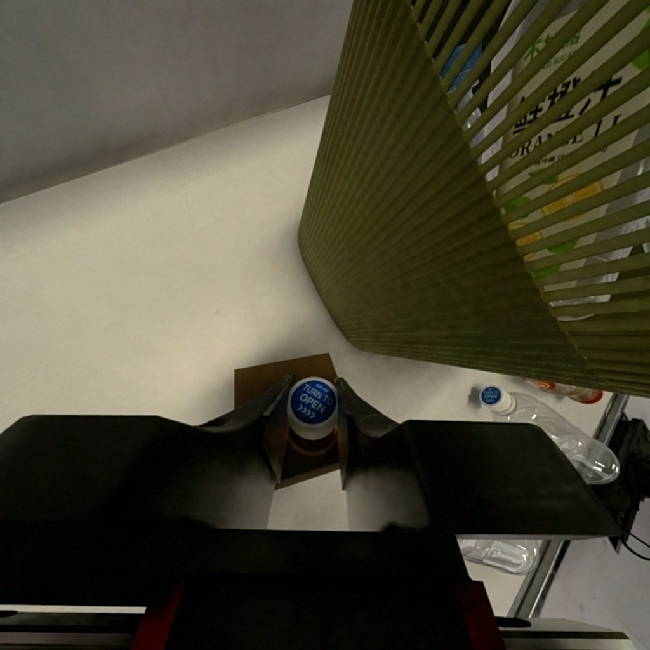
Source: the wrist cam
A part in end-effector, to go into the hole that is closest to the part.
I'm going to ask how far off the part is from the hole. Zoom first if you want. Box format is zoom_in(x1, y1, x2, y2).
zoom_in(260, 370, 360, 470)
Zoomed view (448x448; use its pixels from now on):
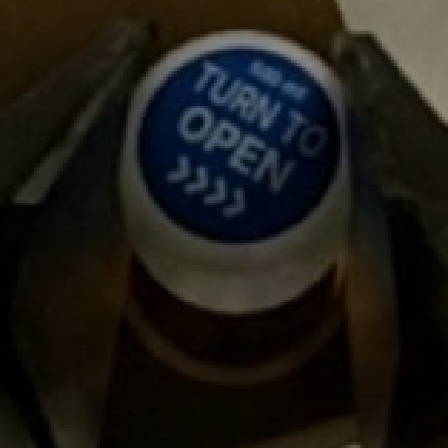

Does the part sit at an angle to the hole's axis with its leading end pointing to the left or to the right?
Right

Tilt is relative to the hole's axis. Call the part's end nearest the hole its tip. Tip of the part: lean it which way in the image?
Left
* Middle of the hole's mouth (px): (236, 244)
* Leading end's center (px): (240, 187)
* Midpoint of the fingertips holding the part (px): (245, 18)
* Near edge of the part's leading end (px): (223, 312)
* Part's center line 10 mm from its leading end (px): (239, 155)
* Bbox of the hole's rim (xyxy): [128, 139, 344, 365]
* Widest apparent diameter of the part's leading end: 236 px
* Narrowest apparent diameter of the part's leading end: 230 px
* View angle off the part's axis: 22 degrees
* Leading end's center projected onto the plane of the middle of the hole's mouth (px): (232, 247)
